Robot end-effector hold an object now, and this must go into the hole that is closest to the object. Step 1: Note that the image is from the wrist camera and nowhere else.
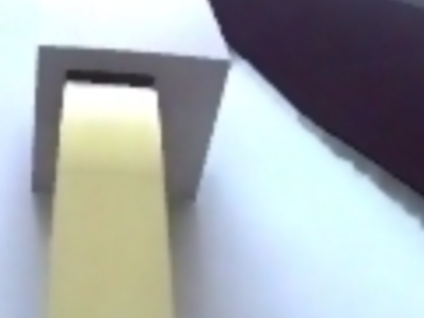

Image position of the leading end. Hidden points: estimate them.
(111, 89)
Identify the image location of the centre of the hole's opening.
(109, 78)
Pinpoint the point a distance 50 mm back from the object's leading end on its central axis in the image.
(110, 208)
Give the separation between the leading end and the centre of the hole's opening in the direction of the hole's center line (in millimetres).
12.2 mm
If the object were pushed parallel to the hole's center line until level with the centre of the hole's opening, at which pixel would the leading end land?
(108, 68)
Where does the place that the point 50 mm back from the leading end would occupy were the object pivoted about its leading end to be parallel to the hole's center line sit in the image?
(122, 204)
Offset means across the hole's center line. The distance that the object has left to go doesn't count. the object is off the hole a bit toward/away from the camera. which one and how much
toward, 3.6 mm
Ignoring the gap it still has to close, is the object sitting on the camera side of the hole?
Yes
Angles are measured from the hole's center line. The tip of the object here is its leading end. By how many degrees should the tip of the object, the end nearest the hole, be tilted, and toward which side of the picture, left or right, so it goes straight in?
3° to the left
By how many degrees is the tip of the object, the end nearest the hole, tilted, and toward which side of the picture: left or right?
3° to the right
